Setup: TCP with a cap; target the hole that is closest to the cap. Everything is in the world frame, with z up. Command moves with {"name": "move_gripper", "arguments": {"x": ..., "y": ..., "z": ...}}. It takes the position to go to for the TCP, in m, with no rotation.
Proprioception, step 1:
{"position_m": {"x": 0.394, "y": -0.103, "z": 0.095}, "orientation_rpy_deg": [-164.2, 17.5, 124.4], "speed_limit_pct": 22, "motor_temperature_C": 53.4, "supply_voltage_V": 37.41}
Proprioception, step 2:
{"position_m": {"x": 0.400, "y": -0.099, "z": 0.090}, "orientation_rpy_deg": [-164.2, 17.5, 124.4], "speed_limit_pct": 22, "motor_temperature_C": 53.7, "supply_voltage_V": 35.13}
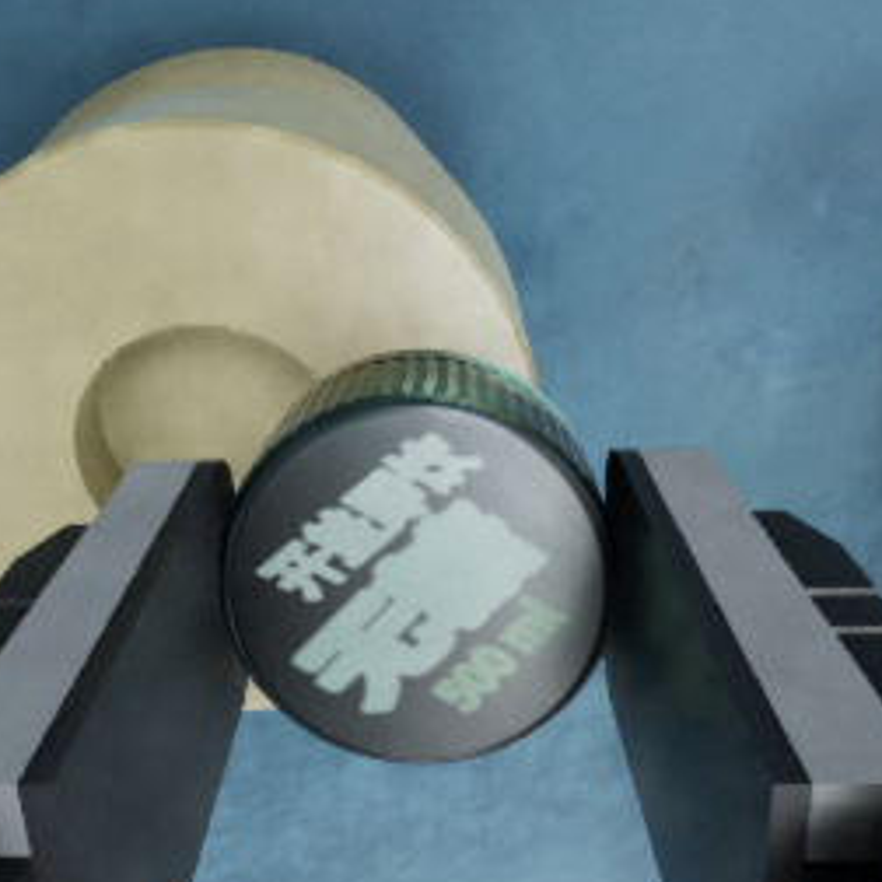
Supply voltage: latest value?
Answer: 35.13 V
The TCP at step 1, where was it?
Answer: {"x": 0.394, "y": -0.103, "z": 0.095}
